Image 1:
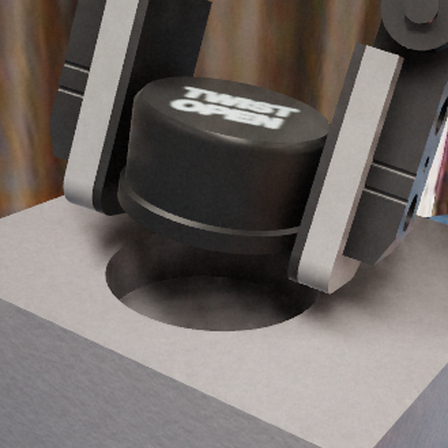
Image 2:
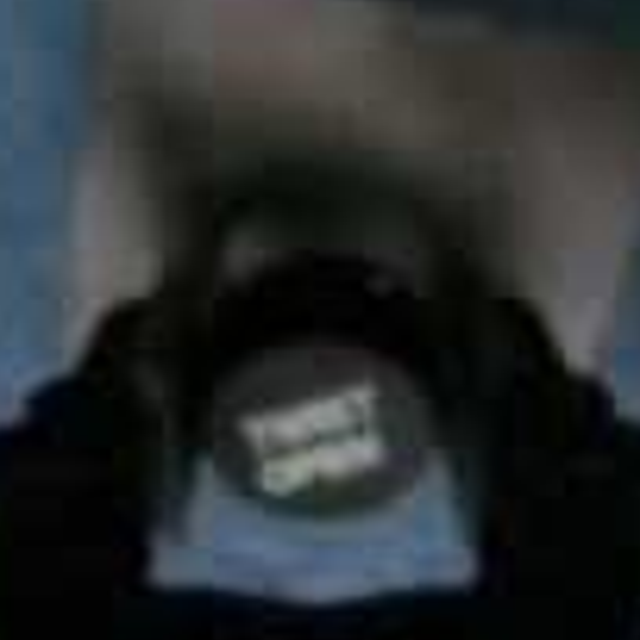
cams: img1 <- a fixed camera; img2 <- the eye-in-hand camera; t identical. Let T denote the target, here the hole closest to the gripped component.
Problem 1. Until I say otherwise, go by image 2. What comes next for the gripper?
Tilt the gripped component's rear end 4 degrees left and 3 degrees farther from the camera, pivoting on its leading end. Then push it straight in.
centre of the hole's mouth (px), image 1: (216, 274)
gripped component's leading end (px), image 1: (222, 207)
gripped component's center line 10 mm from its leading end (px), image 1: (233, 150)
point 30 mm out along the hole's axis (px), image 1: (230, 104)
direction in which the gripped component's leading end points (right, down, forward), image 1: [-0.24, 0.90, 0.37]
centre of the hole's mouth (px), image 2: (328, 293)
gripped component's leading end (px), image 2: (322, 350)
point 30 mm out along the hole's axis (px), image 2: (310, 443)
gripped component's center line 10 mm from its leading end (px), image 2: (322, 398)
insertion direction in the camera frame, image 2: [0.09, -0.43, 0.90]
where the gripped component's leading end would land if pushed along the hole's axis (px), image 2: (329, 294)
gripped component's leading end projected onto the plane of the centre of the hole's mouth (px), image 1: (217, 275)
